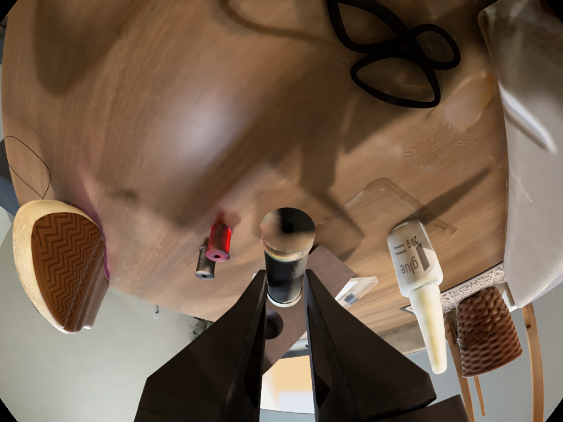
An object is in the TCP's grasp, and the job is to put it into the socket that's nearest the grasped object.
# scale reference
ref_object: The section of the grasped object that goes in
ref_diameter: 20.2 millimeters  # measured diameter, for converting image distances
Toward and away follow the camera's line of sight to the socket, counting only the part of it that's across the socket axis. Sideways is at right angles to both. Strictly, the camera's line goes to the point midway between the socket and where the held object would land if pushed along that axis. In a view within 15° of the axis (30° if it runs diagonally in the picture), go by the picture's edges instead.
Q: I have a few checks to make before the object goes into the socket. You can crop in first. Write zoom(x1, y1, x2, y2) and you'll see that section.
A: zoom(250, 190, 410, 350)
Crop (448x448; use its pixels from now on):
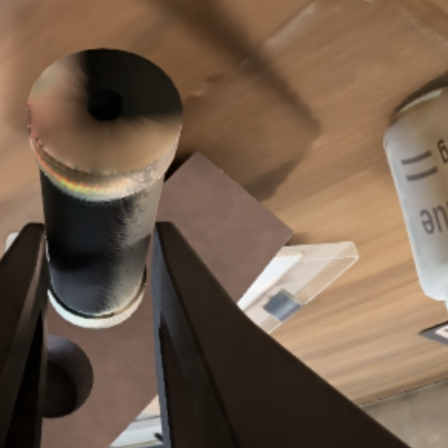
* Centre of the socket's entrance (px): [49, 375]
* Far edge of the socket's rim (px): [69, 339]

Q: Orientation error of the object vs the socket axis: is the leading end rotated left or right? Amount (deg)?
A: Right, 9°
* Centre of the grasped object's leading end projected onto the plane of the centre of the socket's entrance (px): [74, 324]
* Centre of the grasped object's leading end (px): [95, 284]

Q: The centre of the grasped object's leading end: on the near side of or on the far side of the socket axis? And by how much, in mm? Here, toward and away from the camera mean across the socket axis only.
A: Far side, 15.0 mm

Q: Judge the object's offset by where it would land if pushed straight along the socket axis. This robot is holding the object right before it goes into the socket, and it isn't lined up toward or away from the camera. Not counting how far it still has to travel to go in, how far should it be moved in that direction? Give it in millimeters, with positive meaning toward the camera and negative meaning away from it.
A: +15.0 mm
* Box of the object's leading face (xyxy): [47, 241, 144, 329]
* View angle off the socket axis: 14°
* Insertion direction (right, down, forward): [-0.17, 0.64, 0.75]
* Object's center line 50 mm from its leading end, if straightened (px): [158, 162]

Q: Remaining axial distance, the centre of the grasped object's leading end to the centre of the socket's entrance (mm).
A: Hard to tell from nearly end-on: about 18 to 36 mm. A side view would settle it.
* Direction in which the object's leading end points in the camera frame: [-0.01, 0.66, 0.75]
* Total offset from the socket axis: 15.0 mm
